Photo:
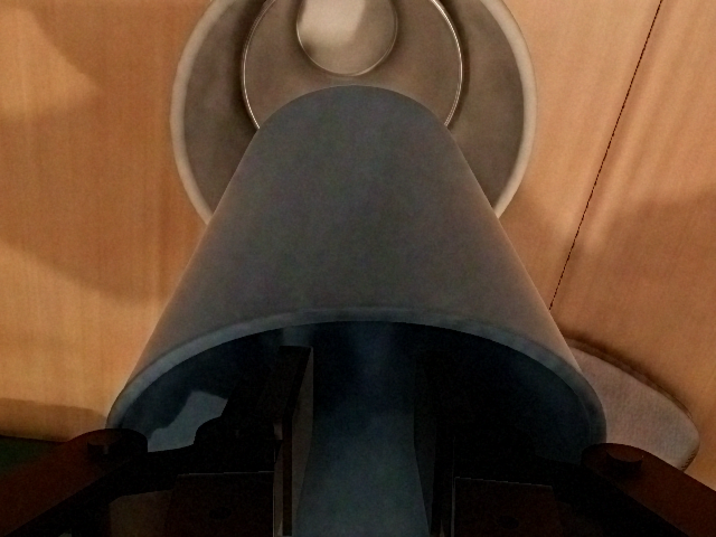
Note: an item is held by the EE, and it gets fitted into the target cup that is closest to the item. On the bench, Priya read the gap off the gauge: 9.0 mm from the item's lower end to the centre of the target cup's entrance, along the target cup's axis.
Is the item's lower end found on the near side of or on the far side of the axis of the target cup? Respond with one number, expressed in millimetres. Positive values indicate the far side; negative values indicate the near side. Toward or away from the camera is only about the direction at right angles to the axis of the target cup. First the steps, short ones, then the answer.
Leading end at [352, 172], target cup at [355, 138]
Gap along the axis ≈ 9.0 mm
Pushed straight in, it lands at [351, 157]
Its miss has a component of 18.2 px to the far side
Scale that way ≈ 3.71 px/mm
Offset = 18.2 / 3.71 = 4.9 mm
Final answer: 4.9
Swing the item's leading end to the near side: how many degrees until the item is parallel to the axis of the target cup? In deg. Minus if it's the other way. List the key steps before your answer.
Leading end at [352, 172]
50 mm back along its center line: [354, 332]
If it were straight, that would be at [359, 286]
The difference has a component of 50.0 px to the far side
At about 4.26 px/mm, that's 50.0 / 4.26 = 11.7 mm
Its back end leans asin(11.7 / 50) = 14° that way, so its leading end points to the near side
Final answer: -14
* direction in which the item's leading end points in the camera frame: [-0.01, -0.72, 0.69]
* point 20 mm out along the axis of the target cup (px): [357, 172]
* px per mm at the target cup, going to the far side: 3.8
